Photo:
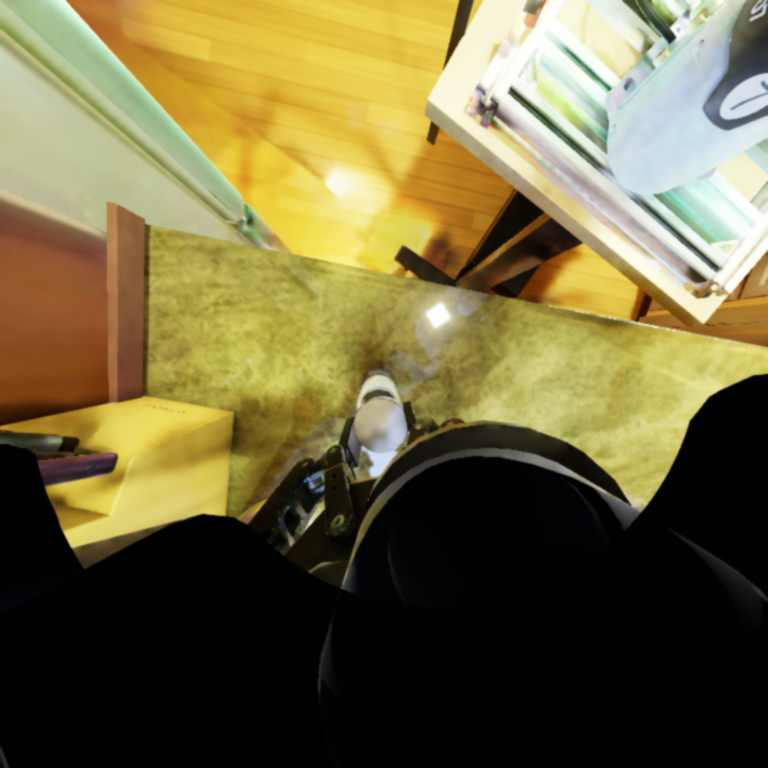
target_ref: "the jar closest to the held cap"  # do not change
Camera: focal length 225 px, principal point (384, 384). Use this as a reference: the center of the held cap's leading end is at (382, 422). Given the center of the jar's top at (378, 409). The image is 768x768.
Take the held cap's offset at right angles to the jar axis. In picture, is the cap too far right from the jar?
Yes
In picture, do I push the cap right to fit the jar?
No
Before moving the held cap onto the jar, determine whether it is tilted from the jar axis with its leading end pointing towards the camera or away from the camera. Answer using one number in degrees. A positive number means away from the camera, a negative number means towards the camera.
8
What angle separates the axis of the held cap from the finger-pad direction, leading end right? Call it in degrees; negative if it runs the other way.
2
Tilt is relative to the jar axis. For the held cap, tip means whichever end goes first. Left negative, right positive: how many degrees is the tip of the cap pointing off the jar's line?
9°
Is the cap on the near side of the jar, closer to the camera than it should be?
No
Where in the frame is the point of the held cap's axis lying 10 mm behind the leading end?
(380, 425)
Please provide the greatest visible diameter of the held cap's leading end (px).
53 px
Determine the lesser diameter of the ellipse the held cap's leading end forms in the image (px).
52 px
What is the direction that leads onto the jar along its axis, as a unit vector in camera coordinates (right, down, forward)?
[-0.03, -0.16, 0.99]
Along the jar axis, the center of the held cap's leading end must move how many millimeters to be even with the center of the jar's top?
Hard to tell at this size: about 2 to 23 mm. A closer look would help.
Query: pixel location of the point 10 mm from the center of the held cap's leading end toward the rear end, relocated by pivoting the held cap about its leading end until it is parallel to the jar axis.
(382, 426)
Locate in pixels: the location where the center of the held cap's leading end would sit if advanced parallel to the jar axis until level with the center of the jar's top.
(382, 417)
